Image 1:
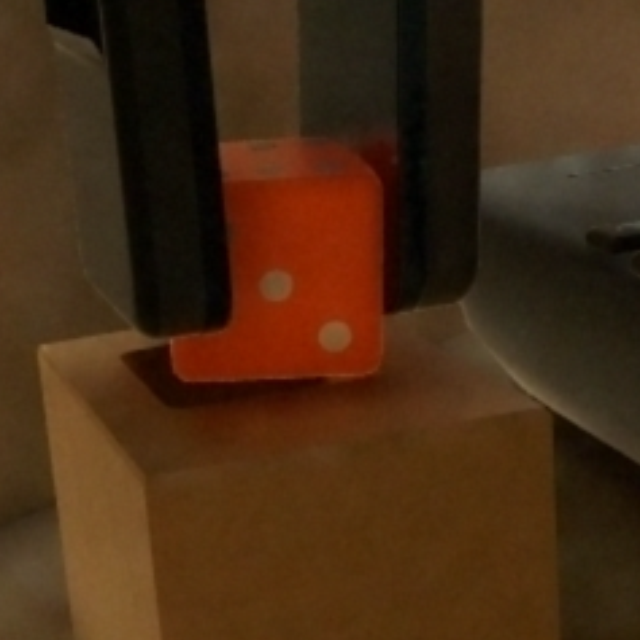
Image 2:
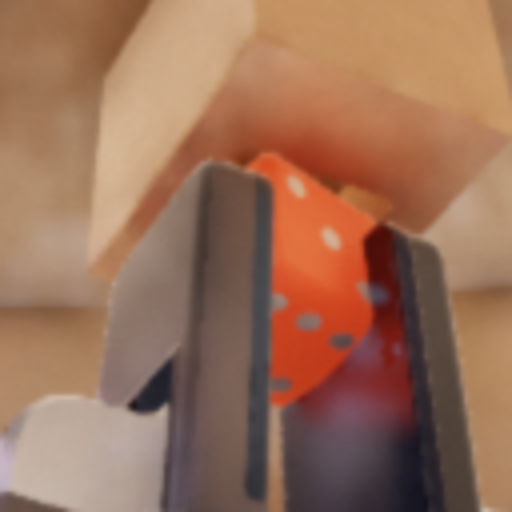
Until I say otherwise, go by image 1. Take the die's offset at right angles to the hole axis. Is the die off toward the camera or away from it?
toward
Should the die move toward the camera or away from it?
away
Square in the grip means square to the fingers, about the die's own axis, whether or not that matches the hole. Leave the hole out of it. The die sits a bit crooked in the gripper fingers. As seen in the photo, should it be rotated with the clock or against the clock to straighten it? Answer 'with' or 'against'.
against
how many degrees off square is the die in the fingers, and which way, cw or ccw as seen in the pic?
13° cw
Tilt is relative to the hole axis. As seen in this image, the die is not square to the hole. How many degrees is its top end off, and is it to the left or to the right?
3 degrees, to the right
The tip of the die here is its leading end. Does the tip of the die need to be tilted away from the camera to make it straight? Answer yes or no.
no
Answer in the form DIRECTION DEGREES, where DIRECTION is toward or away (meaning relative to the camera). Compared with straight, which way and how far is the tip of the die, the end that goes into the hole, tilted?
away 4
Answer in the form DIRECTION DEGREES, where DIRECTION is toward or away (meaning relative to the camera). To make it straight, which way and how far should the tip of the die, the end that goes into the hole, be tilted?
toward 4
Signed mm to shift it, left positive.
1.7 mm
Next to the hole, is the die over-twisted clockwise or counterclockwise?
clockwise
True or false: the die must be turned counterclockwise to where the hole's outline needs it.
True
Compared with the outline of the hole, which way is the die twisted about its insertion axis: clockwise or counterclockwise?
It's twisted clockwise.
